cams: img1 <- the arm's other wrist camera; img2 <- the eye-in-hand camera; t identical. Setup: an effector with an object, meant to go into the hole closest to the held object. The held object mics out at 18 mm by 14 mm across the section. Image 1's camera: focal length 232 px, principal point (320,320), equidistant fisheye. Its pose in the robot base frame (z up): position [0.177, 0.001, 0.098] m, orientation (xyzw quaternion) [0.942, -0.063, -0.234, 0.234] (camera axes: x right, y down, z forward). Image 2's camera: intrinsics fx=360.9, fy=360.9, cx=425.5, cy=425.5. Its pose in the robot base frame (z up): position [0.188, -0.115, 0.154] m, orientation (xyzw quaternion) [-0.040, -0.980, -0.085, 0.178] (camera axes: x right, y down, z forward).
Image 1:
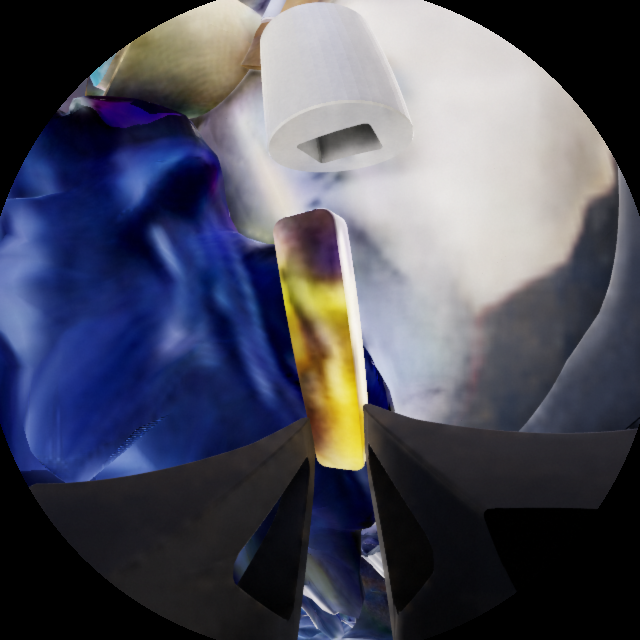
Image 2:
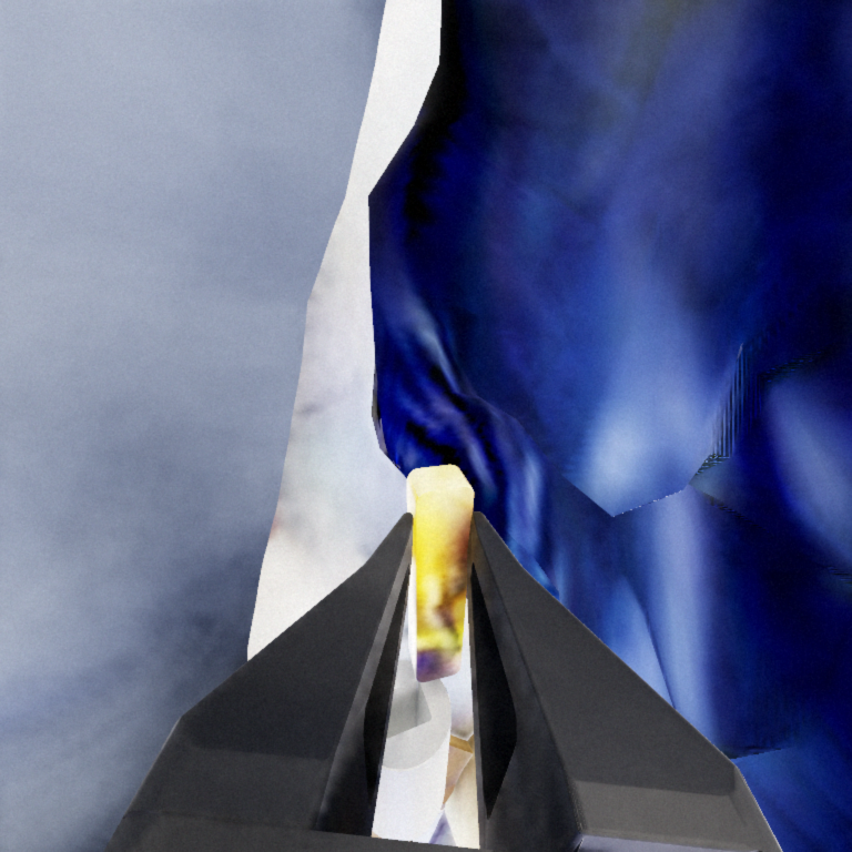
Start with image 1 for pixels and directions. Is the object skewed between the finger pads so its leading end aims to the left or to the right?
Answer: Left

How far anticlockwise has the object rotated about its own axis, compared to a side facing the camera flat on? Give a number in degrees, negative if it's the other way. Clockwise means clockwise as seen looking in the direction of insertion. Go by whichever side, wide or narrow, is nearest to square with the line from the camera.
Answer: +21

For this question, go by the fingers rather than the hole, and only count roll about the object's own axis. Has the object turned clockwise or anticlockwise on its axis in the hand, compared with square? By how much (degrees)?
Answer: Anticlockwise, 17 degrees

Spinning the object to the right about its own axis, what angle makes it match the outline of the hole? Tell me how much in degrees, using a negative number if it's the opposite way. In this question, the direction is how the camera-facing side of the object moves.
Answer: -7

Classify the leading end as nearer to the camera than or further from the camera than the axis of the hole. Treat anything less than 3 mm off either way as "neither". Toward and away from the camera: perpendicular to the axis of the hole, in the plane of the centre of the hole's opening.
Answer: Further

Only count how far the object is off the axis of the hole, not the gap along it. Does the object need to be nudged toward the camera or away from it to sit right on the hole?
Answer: Toward it

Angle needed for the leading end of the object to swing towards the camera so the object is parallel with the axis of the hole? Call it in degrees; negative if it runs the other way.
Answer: +1

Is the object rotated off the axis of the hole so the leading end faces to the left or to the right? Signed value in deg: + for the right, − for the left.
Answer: -1
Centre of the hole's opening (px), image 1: (341,145)
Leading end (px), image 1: (309,216)
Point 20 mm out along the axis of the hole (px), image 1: (353,212)
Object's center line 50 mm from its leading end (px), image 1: (334,380)
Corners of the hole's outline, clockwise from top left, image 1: (294,146), (368,122), (383,148), (321,164)
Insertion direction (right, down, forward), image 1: [-0.13, -0.96, -0.23]
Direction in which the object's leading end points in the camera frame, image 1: [-0.15, -0.97, -0.21]
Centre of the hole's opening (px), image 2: (402,708)
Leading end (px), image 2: (434,662)
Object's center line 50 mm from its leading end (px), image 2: (437,566)
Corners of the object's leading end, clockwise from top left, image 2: (410,650), (448,641), (459,675), (418,685)
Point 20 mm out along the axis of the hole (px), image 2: (402,674)
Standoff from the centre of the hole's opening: 18.0 mm
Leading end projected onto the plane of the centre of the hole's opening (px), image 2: (432,692)
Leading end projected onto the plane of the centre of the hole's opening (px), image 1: (301,161)
